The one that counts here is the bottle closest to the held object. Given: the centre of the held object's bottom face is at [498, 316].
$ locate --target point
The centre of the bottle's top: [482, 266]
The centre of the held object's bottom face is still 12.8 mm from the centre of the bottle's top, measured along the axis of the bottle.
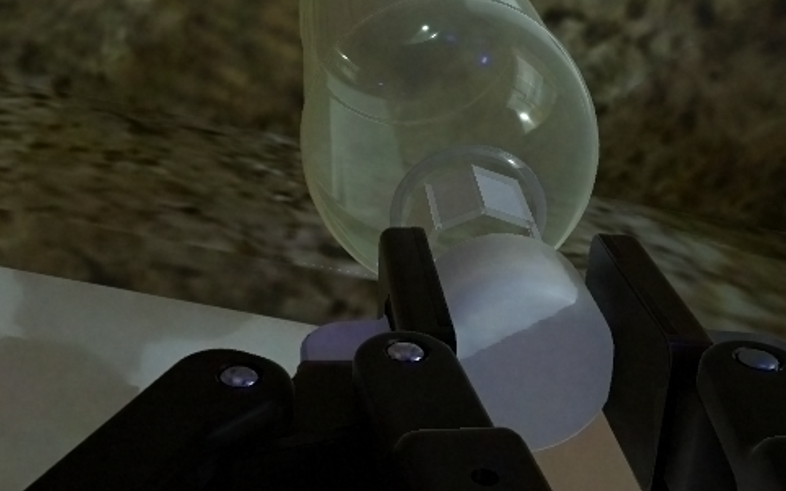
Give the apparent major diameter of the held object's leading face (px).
181 px

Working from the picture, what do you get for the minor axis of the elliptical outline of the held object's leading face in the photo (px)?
163 px

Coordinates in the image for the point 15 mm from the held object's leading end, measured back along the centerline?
[515, 359]

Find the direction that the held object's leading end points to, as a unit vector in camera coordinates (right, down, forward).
[0.05, -0.28, 0.96]

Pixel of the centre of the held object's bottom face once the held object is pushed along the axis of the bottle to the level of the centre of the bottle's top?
[486, 274]

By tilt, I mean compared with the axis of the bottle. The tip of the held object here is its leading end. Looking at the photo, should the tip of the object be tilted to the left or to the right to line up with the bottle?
To the right.

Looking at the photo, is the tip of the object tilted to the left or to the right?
To the left.

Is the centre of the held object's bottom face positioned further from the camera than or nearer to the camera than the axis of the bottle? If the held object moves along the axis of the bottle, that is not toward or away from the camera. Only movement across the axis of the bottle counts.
Further

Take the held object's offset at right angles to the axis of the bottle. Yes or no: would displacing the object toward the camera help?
Yes

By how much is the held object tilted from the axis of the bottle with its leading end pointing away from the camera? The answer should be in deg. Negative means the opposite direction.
9

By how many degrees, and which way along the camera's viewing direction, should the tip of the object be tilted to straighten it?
9° toward the camera
